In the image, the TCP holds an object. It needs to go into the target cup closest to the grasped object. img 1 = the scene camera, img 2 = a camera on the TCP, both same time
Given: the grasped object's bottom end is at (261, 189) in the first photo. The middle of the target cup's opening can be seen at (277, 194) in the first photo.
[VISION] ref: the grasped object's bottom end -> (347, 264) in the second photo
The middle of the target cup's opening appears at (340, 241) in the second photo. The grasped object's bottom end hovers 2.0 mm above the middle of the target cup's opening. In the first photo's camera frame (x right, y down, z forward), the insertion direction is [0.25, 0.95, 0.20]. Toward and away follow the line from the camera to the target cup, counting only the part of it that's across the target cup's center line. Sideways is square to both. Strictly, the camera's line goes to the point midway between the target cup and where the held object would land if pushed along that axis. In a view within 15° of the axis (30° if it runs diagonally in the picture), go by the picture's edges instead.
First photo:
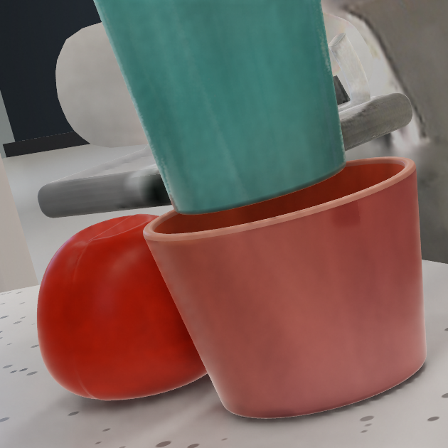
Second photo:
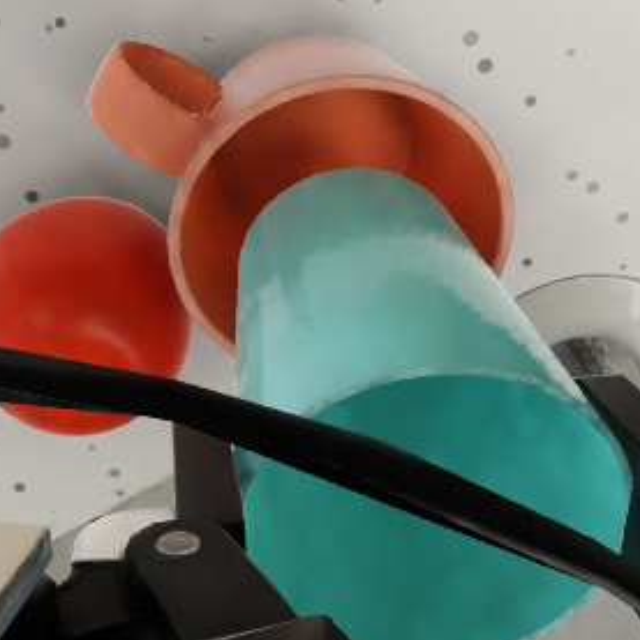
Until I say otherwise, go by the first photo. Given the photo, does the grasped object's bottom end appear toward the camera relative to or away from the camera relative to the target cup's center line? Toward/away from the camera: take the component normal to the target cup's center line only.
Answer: toward

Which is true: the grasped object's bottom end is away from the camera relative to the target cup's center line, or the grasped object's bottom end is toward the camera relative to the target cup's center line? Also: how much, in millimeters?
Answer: toward, 1.9 mm

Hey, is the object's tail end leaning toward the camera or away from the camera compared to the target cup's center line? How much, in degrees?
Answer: 0 degrees

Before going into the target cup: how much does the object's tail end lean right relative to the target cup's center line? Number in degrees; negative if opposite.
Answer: -1
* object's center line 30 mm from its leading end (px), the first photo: (222, 47)
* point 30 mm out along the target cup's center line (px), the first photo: (241, 52)
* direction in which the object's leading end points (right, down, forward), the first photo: [0.26, 0.95, 0.19]
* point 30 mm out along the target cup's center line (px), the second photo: (370, 337)
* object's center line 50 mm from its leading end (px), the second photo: (403, 452)
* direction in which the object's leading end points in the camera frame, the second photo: [0.01, -0.52, 0.86]
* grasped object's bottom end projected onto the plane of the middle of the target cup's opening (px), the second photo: (346, 258)
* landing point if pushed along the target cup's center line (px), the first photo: (263, 199)
